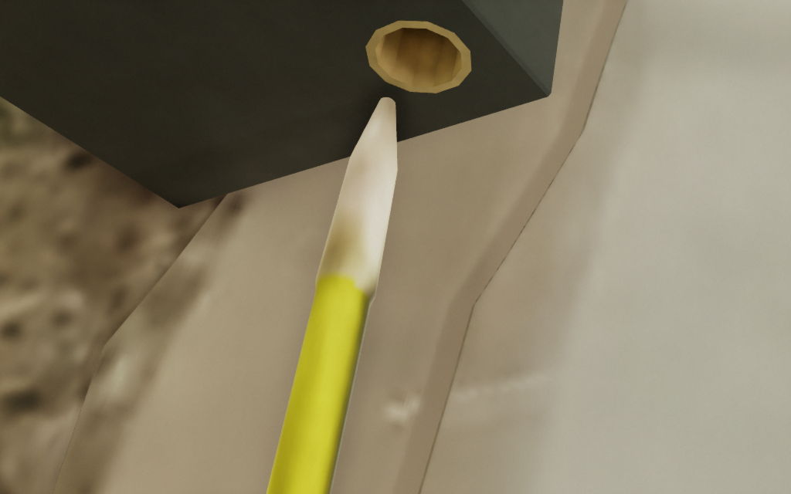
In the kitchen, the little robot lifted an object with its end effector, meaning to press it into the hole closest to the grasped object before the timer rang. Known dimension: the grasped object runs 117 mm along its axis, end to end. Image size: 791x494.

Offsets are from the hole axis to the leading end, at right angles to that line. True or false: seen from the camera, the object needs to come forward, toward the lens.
True

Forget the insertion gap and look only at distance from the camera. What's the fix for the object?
Move it toward the camera.

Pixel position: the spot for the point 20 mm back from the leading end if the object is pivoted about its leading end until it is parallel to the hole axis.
[351, 257]

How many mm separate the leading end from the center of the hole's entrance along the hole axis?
0.8 mm

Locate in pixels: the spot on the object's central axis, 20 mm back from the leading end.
[352, 257]

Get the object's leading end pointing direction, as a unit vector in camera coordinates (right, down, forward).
[0.18, -0.88, 0.44]

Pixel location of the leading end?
[387, 102]

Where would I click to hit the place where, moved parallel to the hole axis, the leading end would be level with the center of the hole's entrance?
[388, 96]

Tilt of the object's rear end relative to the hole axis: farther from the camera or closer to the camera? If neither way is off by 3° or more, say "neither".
neither

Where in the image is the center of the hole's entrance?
[418, 58]

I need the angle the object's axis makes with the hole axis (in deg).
0

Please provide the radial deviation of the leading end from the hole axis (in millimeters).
8.1
